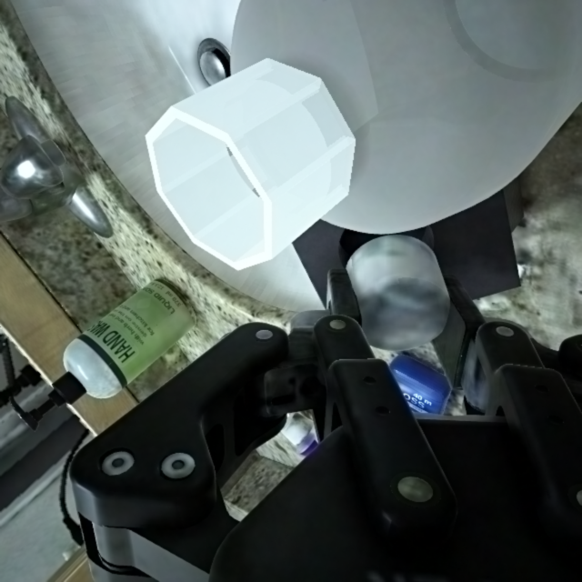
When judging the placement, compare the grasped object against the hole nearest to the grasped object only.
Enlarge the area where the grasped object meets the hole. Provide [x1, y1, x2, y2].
[280, 170, 490, 380]
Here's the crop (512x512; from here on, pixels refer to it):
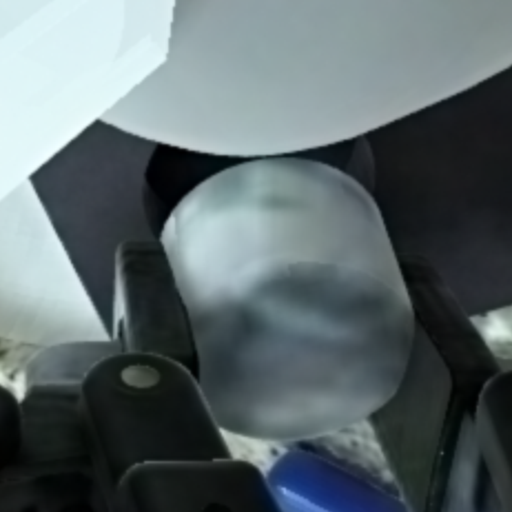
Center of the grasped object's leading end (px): [270, 251]
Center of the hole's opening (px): [257, 190]
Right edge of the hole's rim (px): [374, 162]
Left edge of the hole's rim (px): [145, 216]
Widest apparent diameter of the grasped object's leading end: 228 px
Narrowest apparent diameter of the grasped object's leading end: 174 px
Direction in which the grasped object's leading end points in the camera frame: [0.02, -0.64, 0.77]
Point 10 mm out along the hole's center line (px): [266, 230]
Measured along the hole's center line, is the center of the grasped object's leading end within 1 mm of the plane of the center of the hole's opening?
No
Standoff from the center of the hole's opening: 12.5 mm
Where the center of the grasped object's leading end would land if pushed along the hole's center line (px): [258, 200]
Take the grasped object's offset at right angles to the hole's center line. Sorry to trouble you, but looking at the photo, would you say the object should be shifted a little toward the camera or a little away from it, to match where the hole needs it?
toward
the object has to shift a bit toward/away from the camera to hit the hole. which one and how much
toward, 1.9 mm
